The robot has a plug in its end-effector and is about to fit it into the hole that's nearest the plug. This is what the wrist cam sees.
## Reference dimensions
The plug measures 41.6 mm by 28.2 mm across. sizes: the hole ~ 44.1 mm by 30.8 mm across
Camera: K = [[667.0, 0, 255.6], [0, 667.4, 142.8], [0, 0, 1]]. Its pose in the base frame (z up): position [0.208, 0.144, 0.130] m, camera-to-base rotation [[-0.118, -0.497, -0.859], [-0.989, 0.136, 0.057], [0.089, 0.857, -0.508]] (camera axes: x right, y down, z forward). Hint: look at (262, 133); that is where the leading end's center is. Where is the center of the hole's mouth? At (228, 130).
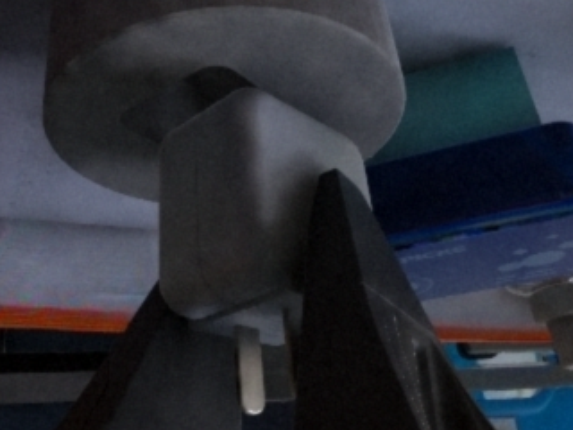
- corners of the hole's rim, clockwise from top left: (110, 119), (218, 59), (333, 140), (235, 183)
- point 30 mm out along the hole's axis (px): (237, 252)
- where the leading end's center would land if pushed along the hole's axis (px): (260, 121)
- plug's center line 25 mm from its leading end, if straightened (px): (273, 236)
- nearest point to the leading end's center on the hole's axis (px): (228, 143)
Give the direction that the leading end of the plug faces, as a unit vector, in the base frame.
[-0.01, -0.01, -1.00]
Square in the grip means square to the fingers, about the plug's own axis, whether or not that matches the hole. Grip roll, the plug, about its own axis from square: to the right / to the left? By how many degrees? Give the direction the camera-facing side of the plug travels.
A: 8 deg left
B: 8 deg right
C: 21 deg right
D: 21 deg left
A
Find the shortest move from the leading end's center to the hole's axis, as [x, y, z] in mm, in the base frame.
[-2.1, 7.9, 0.0]
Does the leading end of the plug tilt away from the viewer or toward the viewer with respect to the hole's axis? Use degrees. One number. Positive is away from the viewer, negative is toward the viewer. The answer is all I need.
0
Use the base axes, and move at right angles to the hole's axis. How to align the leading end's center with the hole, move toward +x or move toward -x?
-x
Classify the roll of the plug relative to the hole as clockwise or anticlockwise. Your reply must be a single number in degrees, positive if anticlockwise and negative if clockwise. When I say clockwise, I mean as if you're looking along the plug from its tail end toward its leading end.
+7
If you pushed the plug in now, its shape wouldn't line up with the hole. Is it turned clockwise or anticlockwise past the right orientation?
It's turned anticlockwise past it.
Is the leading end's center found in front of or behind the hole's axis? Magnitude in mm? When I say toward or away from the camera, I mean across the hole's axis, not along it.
in front, 2.8 mm
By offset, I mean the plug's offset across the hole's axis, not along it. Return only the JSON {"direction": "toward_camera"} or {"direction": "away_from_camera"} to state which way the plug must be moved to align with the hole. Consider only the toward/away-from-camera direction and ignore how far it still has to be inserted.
{"direction": "away_from_camera"}
